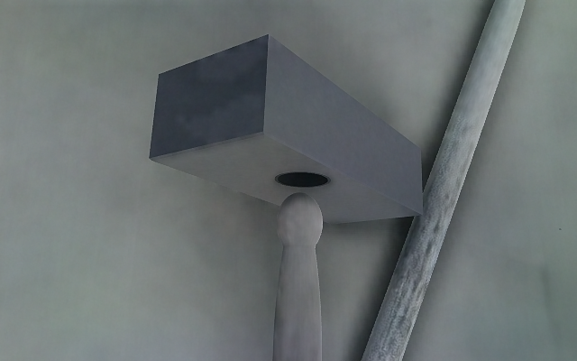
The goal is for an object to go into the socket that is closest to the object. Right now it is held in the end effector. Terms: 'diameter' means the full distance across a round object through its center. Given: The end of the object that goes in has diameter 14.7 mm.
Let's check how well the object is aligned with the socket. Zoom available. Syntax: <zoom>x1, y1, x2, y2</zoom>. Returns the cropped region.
<zoom>170, 80, 420, 330</zoom>
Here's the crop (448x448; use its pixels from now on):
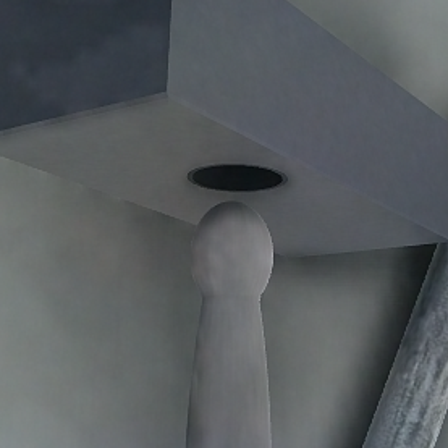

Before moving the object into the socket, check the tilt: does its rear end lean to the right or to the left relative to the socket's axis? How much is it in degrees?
0.8° right

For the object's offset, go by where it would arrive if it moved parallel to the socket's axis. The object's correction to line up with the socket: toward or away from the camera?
Toward

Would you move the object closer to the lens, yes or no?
Yes
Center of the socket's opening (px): [237, 178]
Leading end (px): [232, 201]
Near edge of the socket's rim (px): [237, 165]
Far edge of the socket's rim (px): [236, 190]
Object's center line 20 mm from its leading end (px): [230, 313]
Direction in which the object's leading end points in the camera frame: [0.02, -0.96, 0.27]
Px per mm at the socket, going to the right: 5.8
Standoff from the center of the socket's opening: 2 mm
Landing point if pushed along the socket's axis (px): [232, 189]
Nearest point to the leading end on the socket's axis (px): [236, 190]
